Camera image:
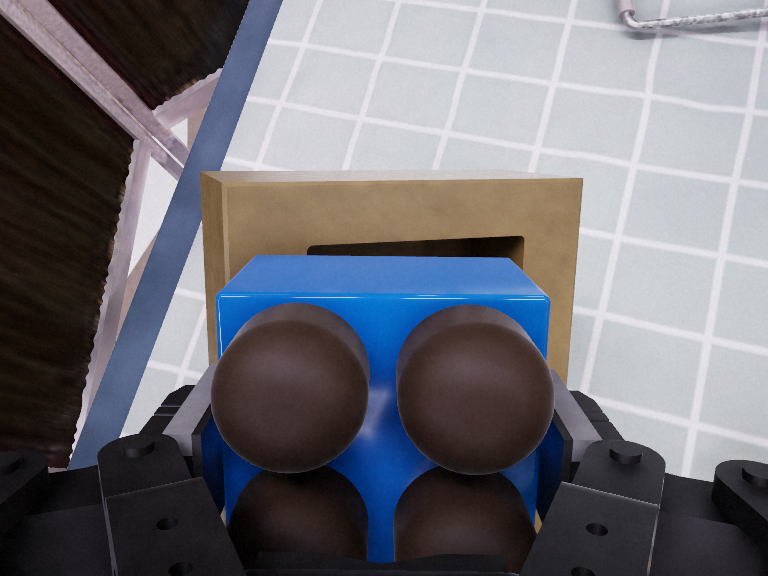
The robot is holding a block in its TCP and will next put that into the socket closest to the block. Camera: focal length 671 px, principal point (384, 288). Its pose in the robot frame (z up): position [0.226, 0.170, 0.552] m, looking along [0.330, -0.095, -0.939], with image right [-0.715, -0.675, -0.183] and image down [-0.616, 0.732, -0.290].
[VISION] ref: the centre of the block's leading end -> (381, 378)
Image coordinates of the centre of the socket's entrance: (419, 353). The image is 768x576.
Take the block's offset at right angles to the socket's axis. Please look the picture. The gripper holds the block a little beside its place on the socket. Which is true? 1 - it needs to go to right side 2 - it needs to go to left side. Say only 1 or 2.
1
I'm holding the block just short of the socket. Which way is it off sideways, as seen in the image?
Left.
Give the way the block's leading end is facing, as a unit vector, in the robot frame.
[0.47, -0.26, -0.85]
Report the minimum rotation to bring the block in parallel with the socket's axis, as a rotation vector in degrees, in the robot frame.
[11, -14, 10]
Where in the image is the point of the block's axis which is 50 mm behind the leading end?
(381, 481)
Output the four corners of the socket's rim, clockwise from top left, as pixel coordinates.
(306, 245), (524, 235), (512, 442), (309, 477)
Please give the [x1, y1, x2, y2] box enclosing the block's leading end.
[252, 254, 512, 491]
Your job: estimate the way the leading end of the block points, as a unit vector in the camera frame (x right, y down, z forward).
[-0.01, -0.23, 0.97]
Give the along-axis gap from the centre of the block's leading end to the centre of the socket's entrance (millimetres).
14 mm
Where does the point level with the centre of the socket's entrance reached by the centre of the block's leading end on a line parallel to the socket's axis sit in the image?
(362, 360)
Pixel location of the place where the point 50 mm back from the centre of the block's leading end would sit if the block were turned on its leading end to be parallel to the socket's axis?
(480, 472)
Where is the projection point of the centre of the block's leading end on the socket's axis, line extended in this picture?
(441, 370)
